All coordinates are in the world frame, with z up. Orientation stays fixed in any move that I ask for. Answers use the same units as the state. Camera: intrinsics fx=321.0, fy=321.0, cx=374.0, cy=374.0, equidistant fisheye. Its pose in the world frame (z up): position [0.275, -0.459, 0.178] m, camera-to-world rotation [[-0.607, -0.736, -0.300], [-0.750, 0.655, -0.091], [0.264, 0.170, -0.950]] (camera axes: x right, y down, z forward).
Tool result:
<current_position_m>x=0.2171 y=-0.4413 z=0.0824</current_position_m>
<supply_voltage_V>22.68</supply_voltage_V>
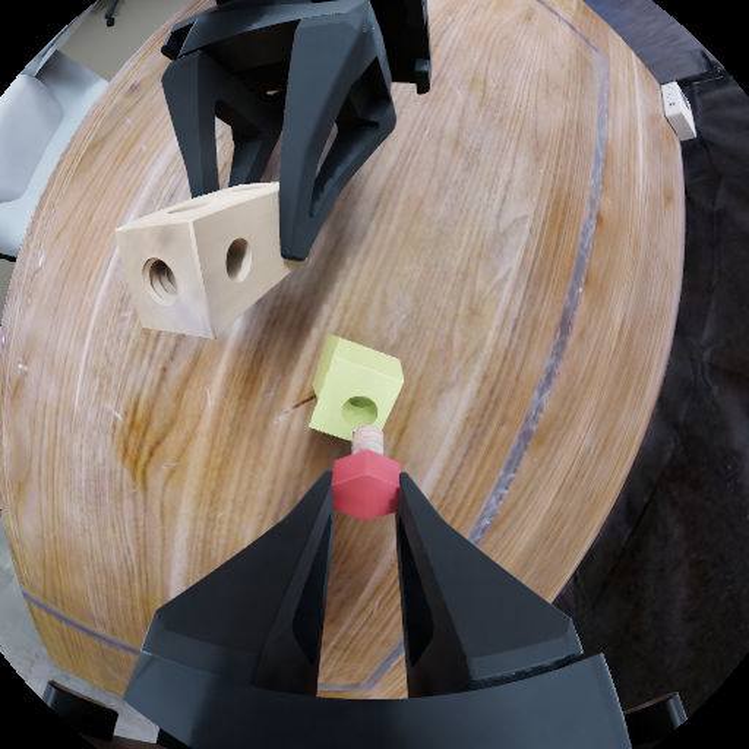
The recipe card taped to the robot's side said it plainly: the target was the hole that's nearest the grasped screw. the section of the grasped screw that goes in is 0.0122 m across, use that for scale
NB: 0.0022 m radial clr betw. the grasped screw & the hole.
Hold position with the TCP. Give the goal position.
x=0.2171 y=-0.4413 z=0.0824
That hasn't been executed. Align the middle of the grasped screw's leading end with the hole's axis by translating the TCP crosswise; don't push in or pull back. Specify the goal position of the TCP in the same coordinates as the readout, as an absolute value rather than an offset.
x=0.2194 y=-0.4382 z=0.0813
